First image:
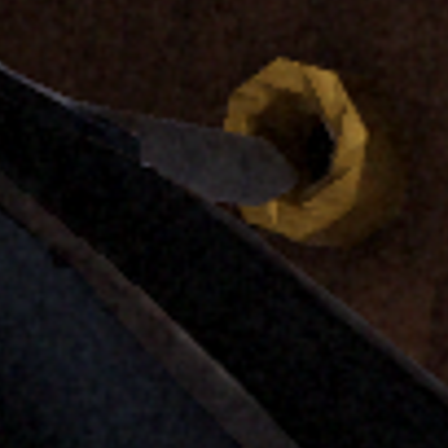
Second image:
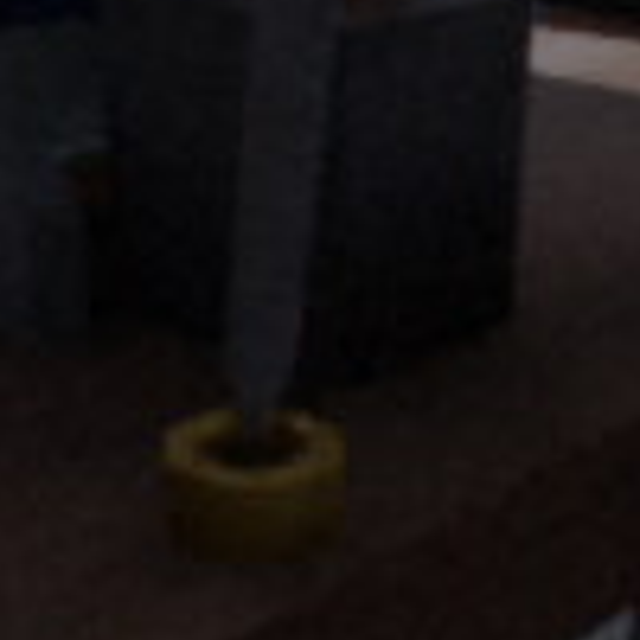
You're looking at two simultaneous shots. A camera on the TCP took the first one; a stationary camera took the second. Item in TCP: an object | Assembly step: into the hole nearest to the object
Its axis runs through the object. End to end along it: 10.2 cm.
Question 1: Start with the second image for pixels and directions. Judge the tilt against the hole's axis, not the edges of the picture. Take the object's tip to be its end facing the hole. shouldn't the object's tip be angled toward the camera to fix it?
yes
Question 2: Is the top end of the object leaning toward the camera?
Yes
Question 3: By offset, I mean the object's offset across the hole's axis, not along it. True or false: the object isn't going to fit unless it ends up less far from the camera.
False
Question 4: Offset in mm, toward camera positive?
3 mm
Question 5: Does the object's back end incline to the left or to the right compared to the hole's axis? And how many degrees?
Right, 6.3°
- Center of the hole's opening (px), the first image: (289, 147)
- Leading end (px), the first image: (288, 176)
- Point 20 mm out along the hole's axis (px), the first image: (161, 126)
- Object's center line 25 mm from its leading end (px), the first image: (152, 154)
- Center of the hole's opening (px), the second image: (252, 443)
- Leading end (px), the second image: (250, 432)
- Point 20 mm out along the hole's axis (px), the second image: (248, 222)
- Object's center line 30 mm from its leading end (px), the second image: (287, 83)
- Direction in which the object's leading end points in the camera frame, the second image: [-0.13, 0.82, 0.56]
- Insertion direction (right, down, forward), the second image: [-0.01, 0.86, 0.52]
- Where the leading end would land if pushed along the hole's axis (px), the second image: (251, 459)
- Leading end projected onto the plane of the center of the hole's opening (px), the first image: (303, 179)
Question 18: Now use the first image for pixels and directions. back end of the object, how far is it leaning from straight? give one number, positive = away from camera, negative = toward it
-7.4°
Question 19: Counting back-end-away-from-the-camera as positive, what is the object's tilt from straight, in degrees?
-7.4 degrees
